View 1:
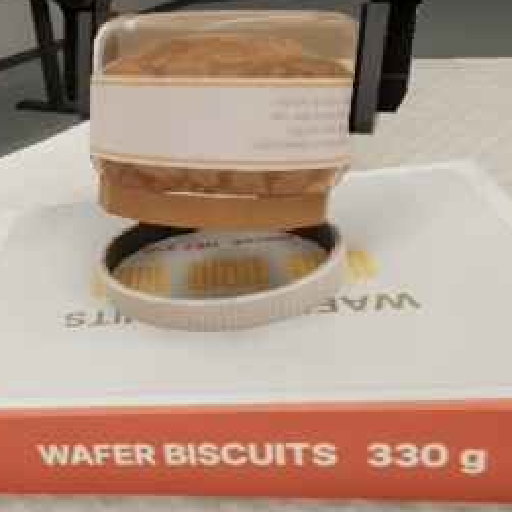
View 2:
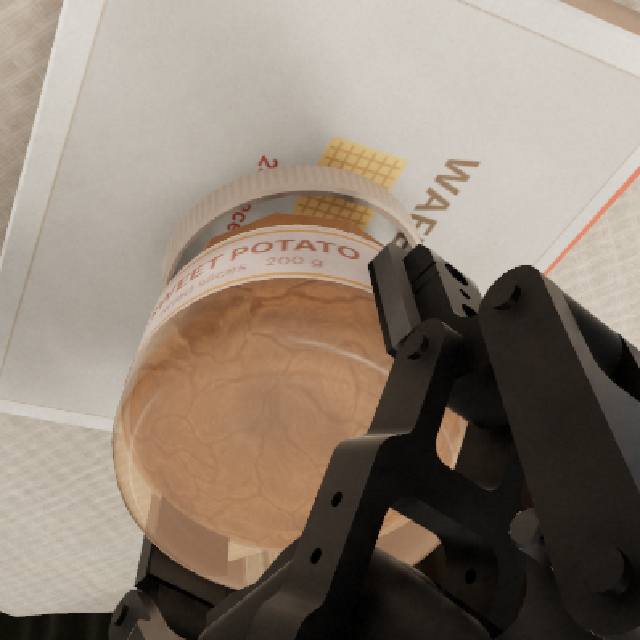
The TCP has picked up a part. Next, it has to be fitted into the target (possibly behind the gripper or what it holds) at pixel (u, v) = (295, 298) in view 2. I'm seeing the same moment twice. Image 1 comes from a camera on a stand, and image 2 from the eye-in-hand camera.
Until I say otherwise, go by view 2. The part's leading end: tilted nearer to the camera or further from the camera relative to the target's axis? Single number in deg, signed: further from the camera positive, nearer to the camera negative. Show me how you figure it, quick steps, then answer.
Leading end at (296, 331)
50 mm back along its center line: (290, 445)
If it were straight, that would be at (316, 479)
The difference has a component of 29.8 px nearer to the camera
At about 2.33 px/mm, that's 29.8 / 2.33 = 12.8 mm
Its tail end leans asin(12.8 / 50) = 15° that way, so its leading end points further from the camera
=> 15
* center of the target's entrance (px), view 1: (214, 245)
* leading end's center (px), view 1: (208, 208)
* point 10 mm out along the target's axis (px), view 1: (211, 220)
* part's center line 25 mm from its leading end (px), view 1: (214, 136)
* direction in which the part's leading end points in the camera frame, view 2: [0.09, -0.50, 0.86]
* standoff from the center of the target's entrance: 14.0 mm
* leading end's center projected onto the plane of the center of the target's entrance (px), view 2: (291, 298)
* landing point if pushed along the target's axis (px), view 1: (212, 244)
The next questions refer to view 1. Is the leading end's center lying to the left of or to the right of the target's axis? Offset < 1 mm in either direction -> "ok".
ok
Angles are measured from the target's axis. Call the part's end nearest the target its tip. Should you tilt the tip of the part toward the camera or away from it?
away
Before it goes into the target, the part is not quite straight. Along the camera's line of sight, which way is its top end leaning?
Away from the camera
